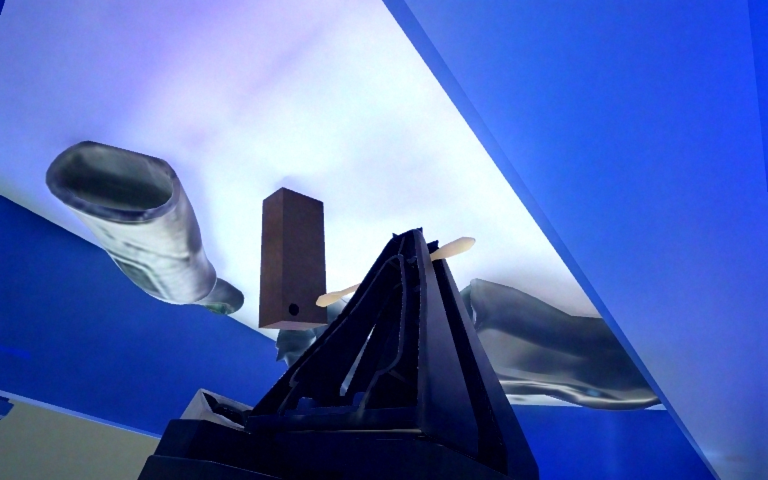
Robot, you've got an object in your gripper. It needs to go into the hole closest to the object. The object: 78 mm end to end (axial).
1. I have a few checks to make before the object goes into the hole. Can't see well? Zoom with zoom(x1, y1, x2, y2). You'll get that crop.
zoom(270, 230, 390, 350)
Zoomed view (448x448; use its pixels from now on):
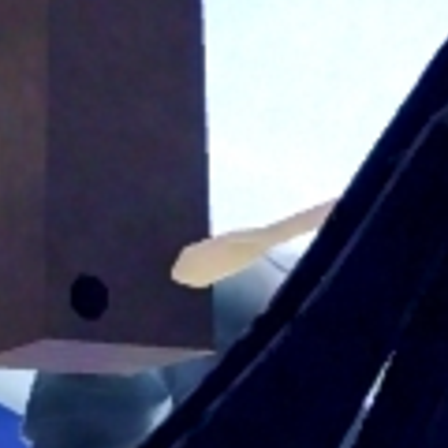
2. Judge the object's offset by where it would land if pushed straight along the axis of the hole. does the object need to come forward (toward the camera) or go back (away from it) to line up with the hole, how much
forward, 2.1 mm
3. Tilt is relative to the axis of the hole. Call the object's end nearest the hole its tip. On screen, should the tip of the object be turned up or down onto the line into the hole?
up
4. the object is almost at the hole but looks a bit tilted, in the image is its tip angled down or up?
its tip is angled down.
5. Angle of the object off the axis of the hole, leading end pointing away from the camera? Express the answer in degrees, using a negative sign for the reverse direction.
-2
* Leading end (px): [176, 274]
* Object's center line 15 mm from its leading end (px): [263, 239]
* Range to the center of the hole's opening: 17.7 cm
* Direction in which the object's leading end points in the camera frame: [-0.75, 0.36, 0.56]
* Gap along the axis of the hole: 14.1 mm
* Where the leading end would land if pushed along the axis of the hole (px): [104, 297]
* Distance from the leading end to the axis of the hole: 2.2 mm
